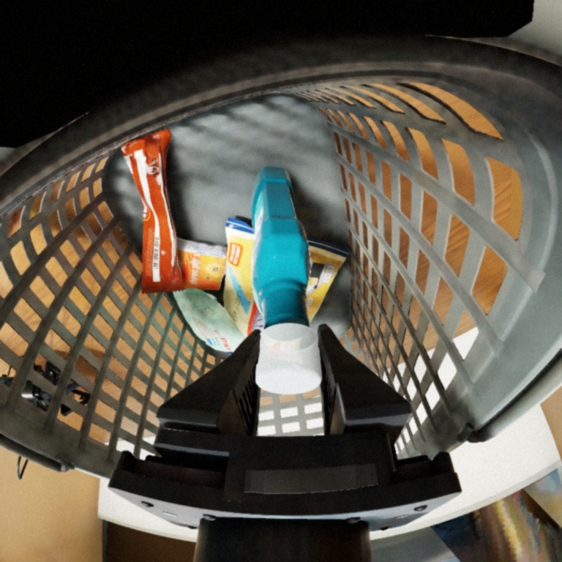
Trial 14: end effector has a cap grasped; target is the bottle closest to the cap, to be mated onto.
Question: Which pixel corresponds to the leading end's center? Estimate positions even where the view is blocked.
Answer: [288, 338]

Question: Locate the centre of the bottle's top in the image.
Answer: [287, 329]

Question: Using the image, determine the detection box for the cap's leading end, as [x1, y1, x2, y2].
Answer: [258, 322, 318, 352]

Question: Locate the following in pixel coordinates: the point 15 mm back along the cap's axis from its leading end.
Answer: [288, 363]

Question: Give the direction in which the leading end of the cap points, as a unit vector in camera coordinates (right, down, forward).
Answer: [0.01, -0.74, 0.67]

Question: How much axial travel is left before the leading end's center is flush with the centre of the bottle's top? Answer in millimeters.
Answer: 6.6 mm

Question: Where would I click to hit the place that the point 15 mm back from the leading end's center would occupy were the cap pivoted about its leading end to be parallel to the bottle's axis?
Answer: [291, 362]

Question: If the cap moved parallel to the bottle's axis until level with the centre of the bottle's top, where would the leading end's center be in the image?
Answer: [287, 329]

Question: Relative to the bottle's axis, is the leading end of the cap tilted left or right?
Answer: Right

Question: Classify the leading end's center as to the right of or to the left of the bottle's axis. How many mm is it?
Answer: 0.1 mm right

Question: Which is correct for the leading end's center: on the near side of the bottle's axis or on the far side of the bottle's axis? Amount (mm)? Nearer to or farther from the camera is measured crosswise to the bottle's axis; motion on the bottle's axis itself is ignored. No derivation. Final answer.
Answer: 0.0 mm

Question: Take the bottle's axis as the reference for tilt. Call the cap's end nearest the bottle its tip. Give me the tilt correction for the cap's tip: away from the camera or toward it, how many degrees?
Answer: Away from the camera, 4°

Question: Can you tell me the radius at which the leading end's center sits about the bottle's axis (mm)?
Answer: 0.1
